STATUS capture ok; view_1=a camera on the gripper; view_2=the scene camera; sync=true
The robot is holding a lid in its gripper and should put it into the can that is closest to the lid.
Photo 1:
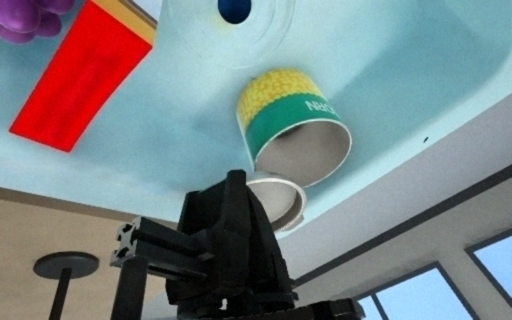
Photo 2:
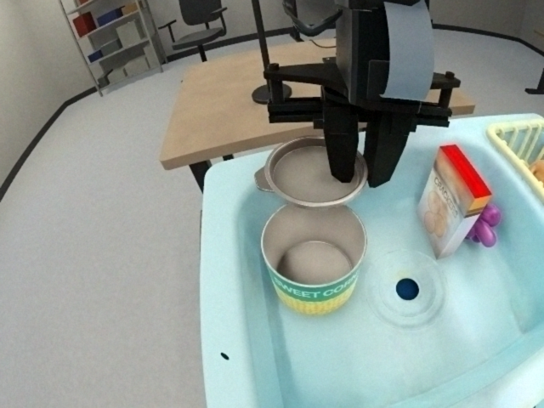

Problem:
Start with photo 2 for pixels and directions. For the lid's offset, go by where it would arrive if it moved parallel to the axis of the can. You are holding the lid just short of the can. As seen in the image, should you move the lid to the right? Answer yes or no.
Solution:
No
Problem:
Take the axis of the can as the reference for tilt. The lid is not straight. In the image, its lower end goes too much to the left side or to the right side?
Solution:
left
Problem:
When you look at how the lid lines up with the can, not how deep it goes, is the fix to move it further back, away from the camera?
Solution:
No
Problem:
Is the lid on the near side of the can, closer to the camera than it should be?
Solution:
No
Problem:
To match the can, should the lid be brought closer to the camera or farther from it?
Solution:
Closer
